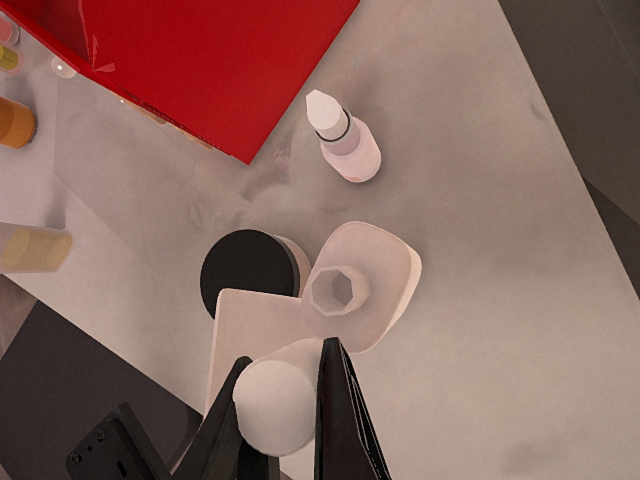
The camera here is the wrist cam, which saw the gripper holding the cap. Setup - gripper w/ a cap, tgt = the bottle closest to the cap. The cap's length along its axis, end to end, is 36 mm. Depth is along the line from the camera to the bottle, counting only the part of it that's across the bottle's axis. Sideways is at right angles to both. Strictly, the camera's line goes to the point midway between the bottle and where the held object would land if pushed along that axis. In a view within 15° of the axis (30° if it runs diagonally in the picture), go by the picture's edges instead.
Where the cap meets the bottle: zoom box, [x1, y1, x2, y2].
[150, 160, 470, 480]
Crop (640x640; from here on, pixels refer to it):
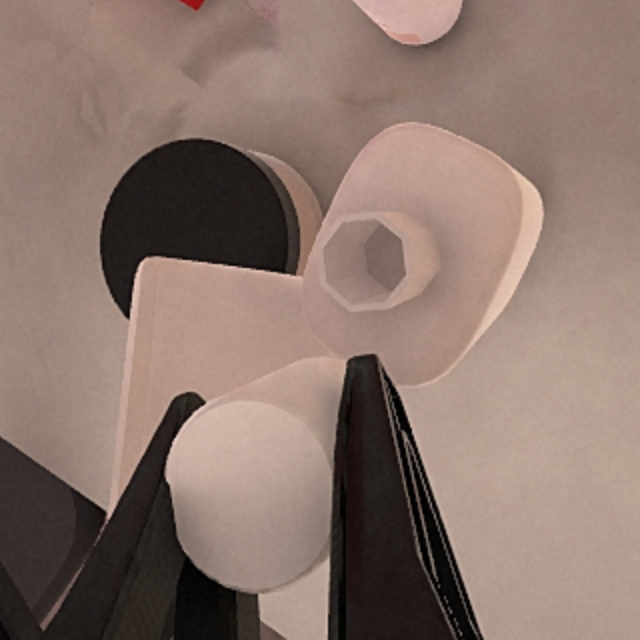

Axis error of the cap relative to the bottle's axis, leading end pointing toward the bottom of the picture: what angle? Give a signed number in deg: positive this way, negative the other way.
1

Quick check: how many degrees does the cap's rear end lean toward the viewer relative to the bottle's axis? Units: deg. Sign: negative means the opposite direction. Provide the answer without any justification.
4

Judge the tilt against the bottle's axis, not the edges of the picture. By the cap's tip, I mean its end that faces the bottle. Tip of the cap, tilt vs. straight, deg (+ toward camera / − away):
-4°

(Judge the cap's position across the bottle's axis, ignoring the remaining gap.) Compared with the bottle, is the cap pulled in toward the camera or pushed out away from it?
Pushed out

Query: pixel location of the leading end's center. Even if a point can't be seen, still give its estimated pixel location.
[322, 433]

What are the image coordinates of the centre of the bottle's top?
[363, 261]

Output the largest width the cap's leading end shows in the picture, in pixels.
157

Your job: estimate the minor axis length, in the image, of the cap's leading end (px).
143

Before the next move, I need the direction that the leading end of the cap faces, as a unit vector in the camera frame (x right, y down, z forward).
[0.24, 0.13, 0.96]

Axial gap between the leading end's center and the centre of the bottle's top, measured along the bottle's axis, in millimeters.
20.3 mm

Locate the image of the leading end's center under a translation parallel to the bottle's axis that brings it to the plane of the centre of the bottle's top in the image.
[355, 407]

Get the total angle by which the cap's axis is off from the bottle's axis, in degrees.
4

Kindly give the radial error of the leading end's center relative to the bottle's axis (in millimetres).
28.6
